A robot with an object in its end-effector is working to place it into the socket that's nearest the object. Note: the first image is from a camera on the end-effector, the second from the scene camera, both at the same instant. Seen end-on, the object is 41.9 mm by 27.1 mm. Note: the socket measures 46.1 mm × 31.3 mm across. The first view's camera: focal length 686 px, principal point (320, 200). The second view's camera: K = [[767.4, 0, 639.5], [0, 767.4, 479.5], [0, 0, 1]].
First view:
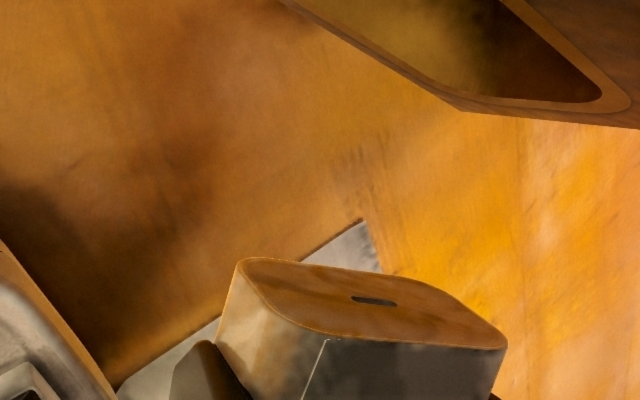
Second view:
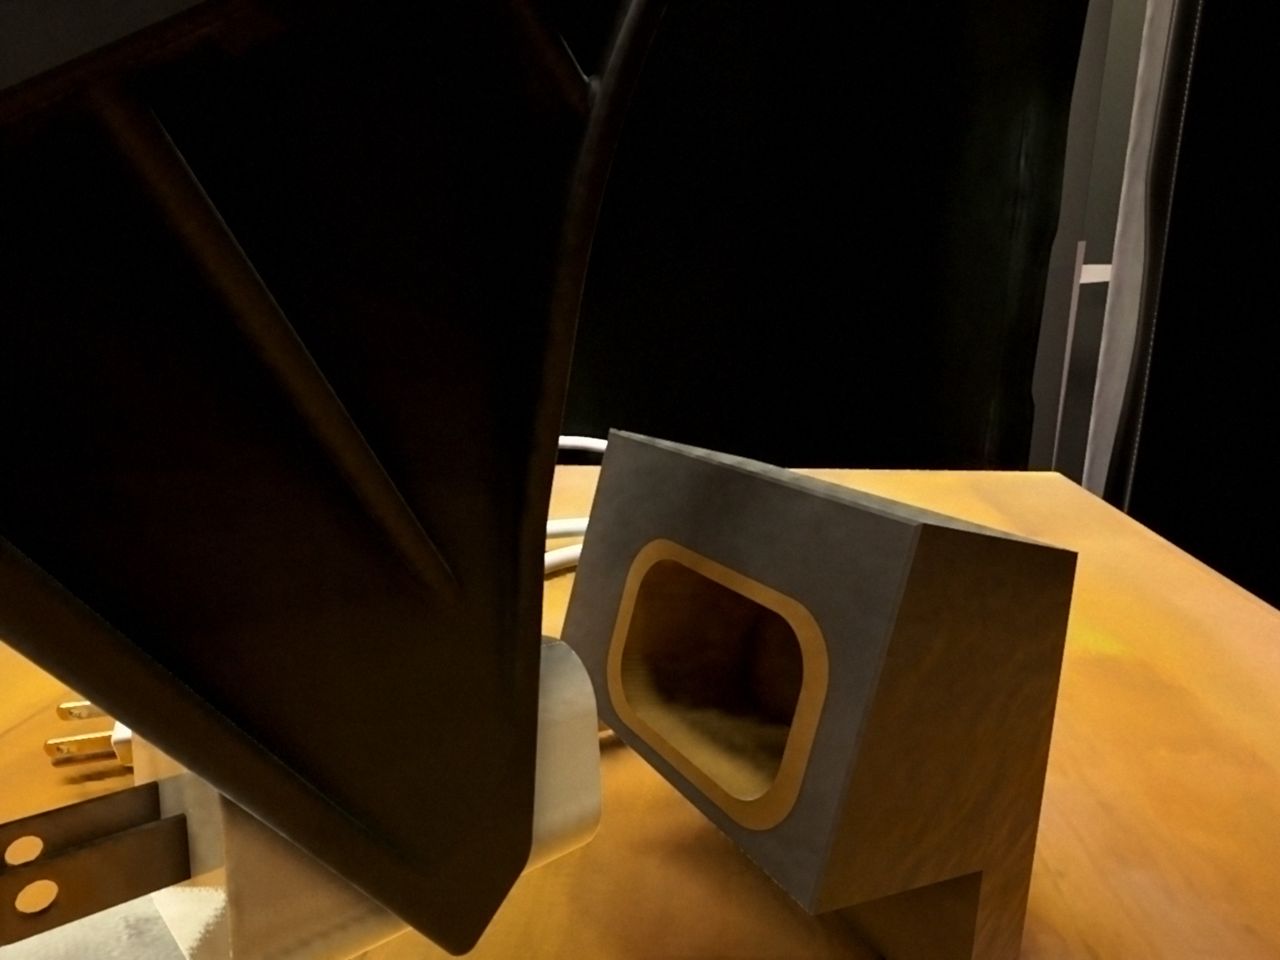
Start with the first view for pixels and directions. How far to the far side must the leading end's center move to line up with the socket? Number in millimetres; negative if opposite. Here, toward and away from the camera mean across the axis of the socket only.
-8.1

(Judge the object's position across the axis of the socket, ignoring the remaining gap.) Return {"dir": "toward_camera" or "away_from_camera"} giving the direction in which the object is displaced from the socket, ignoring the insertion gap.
{"dir": "away_from_camera"}

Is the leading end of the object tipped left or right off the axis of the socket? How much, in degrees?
Right, 1°

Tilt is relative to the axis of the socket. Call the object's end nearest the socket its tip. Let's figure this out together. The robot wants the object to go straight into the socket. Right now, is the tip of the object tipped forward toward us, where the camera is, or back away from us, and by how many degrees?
Forward toward us, 14 degrees.

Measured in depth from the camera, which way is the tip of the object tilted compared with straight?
Toward the camera

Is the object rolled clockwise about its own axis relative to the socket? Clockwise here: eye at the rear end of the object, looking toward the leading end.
No
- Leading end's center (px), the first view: (374, 301)
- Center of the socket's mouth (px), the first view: (454, 45)
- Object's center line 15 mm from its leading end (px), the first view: (345, 387)
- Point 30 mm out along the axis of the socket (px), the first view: (393, 243)
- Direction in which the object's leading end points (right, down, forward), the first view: [0.29, -0.94, -0.20]
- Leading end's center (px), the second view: (506, 719)
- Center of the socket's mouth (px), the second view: (699, 668)
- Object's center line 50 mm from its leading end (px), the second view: (73, 857)
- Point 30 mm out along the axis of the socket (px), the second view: (552, 667)
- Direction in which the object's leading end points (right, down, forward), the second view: [0.73, -0.06, 0.68]
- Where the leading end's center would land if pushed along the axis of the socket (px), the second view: (713, 711)
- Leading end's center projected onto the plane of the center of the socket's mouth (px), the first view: (448, 60)

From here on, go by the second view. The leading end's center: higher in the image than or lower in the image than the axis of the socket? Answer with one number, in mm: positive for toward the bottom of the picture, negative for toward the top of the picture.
+7.4

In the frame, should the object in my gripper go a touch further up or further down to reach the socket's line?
up
